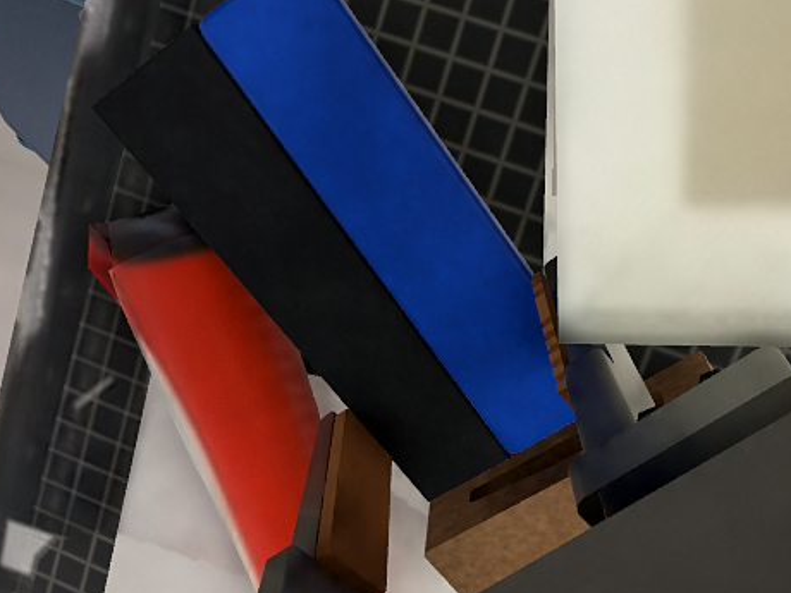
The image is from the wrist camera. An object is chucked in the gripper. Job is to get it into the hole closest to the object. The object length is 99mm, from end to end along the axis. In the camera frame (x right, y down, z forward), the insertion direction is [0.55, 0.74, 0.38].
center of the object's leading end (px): [518, 451]
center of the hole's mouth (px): [562, 450]
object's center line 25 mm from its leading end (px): [448, 357]
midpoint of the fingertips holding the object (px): [458, 367]
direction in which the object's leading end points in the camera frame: [0.55, 0.78, 0.29]
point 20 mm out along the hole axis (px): [511, 382]
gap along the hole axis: 7.5 mm
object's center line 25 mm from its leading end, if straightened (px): [448, 362]
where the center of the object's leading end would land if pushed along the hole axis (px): [538, 476]
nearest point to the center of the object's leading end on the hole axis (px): [543, 425]
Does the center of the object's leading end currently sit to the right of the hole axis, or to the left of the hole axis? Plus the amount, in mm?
7.4 mm left
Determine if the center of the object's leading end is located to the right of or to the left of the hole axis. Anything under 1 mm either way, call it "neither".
left
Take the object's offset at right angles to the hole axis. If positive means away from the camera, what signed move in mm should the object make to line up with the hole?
+2.0 mm
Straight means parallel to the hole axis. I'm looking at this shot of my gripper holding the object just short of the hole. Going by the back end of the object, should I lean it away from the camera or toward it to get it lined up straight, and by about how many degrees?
Toward the camera, 5°
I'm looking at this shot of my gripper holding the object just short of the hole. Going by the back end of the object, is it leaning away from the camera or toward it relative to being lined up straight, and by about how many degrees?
Away from the camera, 5°
